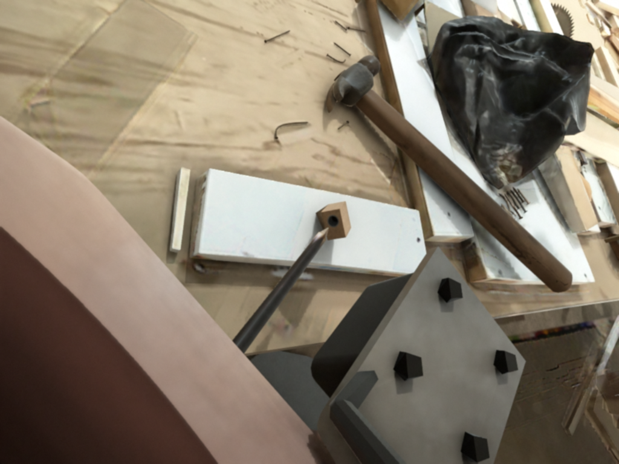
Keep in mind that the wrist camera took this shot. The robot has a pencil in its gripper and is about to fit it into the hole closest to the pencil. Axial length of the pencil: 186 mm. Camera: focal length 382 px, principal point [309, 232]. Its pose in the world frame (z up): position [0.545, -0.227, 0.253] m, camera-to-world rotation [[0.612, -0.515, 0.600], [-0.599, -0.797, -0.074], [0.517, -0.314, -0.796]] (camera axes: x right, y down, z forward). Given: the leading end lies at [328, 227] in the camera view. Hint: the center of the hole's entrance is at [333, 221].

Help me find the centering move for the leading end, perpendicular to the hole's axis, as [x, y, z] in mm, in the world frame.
[1.6, 1.1, 2.4]

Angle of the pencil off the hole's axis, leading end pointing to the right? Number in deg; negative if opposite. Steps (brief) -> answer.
Leading end at [328, 227]
50 mm back along its center line: [300, 264]
If it were straight, that would be at [311, 251]
The difference has a component of 11.9 px to the left
At about 1.77 px/mm, that's 11.9 / 1.77 = 6.7 mm
Its rear end leans asin(6.7 / 50) = 8° that way, so its leading end points to the right
=> 8

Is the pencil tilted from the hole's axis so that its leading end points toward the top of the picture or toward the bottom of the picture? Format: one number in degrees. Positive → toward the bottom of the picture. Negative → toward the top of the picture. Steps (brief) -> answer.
Leading end at [328, 227]
50 mm back along its center line: [300, 264]
If it were straight, that would be at [311, 251]
The difference has a component of 15.5 px toward the bottom of the picture
At about 1.72 px/mm, that's 15.5 / 1.72 = 9.0 mm
Its rear end leans asin(9.0 / 50) = 10° that way, so its leading end points toward the top of the picture
=> -10

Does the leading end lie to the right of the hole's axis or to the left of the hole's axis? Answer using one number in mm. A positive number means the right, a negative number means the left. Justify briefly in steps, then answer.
Leading end at [328, 227], hole at [333, 221]
Gap along the axis ≈ 8.9 mm
Pushed straight in, it lands at [330, 224]
Its miss has a component of 2.3 px to the left
Scale that way ≈ 1.44 px/mm
Offset = 2.3 / 1.44 = 1.6 mm
=> -1.6

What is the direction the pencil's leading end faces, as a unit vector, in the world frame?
[0.94, 0.06, -0.35]

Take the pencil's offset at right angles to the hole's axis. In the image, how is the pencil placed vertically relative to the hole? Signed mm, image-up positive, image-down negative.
-2.6 mm

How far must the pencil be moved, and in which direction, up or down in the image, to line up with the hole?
2.6 mm up
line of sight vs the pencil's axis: 31 deg
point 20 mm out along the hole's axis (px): [327, 228]
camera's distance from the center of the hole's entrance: 26.3 cm
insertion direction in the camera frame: [0.23, -0.26, 0.94]
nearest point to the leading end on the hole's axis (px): [330, 224]
